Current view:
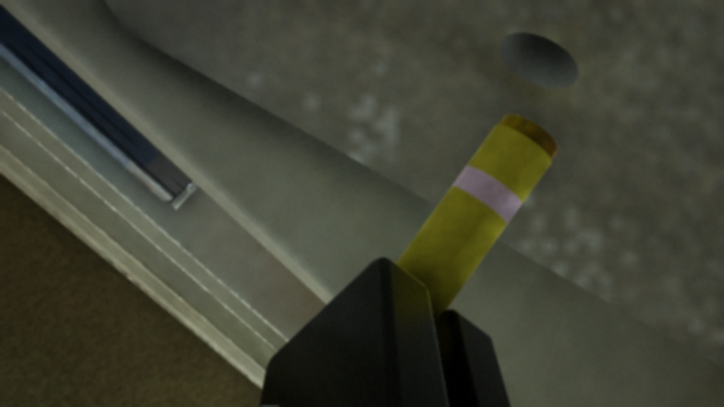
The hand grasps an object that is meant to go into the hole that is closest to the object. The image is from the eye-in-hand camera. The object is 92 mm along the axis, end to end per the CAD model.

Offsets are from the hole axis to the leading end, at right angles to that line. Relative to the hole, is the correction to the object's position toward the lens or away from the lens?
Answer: Toward the lens
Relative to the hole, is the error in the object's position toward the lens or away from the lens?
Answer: Away from the lens
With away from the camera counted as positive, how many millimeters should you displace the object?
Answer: -6.9 mm
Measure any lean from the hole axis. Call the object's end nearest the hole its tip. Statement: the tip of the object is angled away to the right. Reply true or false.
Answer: true
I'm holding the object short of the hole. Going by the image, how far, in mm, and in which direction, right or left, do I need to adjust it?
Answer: 3.3 mm, left
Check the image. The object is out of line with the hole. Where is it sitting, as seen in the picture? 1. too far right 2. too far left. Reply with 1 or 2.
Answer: 1
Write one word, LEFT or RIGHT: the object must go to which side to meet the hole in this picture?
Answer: LEFT
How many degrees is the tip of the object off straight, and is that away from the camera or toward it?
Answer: 11°, toward the camera
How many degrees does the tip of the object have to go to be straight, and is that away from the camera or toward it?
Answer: 11°, away from the camera
